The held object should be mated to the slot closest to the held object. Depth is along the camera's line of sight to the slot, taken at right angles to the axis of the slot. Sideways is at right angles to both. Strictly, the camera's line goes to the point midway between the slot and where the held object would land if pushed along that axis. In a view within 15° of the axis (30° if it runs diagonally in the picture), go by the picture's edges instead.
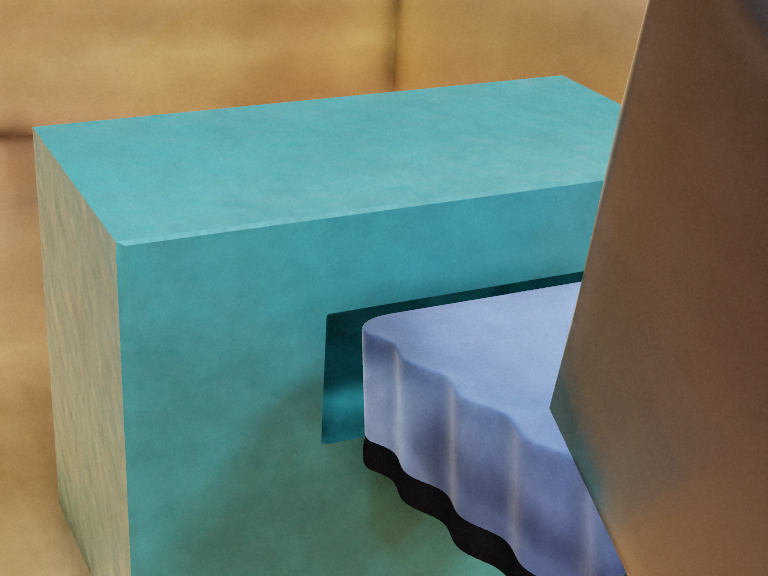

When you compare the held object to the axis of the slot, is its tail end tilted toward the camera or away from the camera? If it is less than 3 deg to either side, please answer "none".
Toward

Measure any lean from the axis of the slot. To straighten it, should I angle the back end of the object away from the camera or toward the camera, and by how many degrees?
Away from the camera, 6 degrees

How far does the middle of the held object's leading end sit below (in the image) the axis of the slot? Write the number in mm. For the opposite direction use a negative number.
-1.1

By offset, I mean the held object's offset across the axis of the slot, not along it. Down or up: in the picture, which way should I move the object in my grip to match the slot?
down

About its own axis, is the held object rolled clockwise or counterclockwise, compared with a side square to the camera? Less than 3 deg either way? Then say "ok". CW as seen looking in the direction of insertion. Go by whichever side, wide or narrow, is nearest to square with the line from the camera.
Counterclockwise

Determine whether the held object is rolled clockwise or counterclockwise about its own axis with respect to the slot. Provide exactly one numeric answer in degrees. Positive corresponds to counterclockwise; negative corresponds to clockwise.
0

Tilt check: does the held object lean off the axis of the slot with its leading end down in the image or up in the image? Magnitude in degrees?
7 deg down

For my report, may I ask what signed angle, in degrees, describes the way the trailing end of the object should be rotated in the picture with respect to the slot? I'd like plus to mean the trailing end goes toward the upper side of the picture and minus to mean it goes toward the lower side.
-7°

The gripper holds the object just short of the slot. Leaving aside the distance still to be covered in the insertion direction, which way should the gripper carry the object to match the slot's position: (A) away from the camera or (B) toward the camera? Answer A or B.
A

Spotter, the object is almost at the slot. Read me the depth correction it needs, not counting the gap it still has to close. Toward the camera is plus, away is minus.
-3.5 mm
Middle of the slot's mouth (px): x=471, y=353
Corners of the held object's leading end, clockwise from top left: x=362, y=316, x=605, y=275, x=602, y=399, x=366, y=449
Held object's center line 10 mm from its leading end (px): x=521, y=378
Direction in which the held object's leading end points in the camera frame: [-0.44, -0.24, 0.87]
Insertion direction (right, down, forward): [-0.43, -0.39, 0.81]
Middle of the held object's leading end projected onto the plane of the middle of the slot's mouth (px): x=464, y=337
